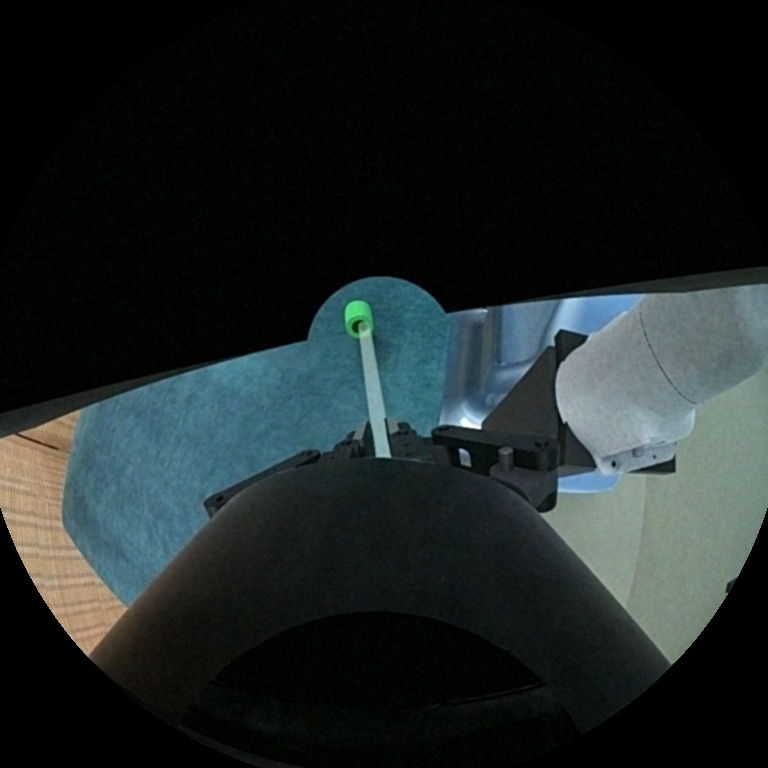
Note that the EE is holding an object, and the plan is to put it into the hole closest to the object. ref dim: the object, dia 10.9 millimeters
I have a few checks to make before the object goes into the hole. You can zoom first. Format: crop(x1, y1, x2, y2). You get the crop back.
crop(310, 270, 410, 370)
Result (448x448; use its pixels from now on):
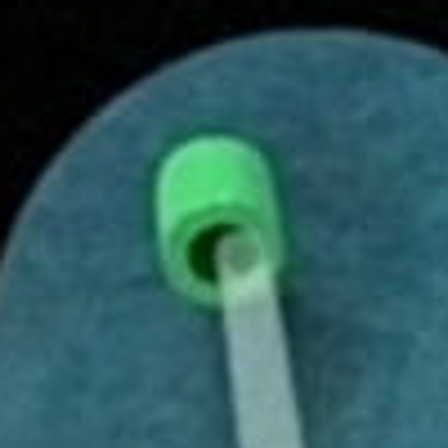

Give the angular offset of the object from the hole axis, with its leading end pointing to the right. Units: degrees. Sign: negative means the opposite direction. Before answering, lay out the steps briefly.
Leading end at x=242, y=251
50 mm back along its center line: x=264, y=401
If it were straight, that would be at x=264, y=399
The difference has a component of 0.5 px to the left
At about 5.47 px/mm, that's 0.5 / 5.47 = 0.1 mm
Its back end leans asin(0.1 / 50) = 0° that way
=> 0

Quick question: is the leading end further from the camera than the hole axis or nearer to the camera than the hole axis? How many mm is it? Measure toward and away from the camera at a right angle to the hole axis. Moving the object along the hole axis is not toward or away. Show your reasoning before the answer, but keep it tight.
Leading end at x=242, y=251, hole at x=222, y=254
Gap along the axis ≈ 12.1 mm
Pushed straight in, it lands at x=237, y=221
Its miss has a component of 30.1 px nearer to the camera
Scale that way ≈ 3.75 px/mm
Offset = 30.1 / 3.75 = 8.0 mm
=> 8.0 mm nearer

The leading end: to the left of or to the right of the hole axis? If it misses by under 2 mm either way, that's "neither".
Right
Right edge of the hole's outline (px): x=259, y=249
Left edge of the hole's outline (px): x=186, y=259
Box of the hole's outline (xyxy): [186, 223, 259, 284]
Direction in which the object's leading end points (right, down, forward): [-0.14, -0.71, 0.69]
